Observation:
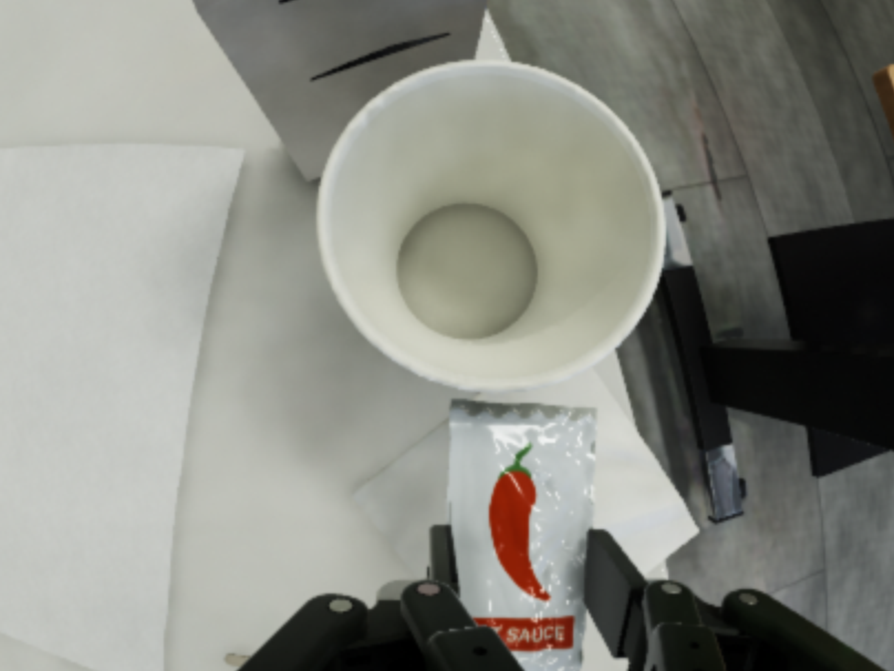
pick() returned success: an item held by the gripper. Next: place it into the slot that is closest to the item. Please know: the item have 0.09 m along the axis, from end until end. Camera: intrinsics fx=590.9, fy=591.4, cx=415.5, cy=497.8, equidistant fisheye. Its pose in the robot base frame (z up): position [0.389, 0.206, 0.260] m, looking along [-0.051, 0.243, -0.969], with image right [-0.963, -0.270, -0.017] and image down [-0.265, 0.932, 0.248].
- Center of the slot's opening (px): (380, 53)
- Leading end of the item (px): (525, 402)
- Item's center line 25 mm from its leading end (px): (522, 489)
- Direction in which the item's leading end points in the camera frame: [0.03, -1.00, -0.07]
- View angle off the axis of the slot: 62 degrees
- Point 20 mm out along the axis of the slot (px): (404, 105)
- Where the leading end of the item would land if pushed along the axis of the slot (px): (381, 54)
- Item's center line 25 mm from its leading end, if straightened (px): (552, 481)
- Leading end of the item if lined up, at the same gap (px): (525, 402)
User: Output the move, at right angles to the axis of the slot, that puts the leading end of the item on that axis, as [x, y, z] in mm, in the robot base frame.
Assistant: [0.1, 0.1, 0.7]
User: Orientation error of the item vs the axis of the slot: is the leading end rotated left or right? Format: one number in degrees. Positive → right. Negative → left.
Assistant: +21
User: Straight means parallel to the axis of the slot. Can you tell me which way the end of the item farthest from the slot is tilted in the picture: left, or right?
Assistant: Left
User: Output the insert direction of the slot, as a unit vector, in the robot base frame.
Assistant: [0.60, -0.80, 0.00]
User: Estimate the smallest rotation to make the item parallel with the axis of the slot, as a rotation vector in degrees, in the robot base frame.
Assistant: [-8, -6, 23]
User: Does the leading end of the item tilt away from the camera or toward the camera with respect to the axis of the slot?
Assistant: Away
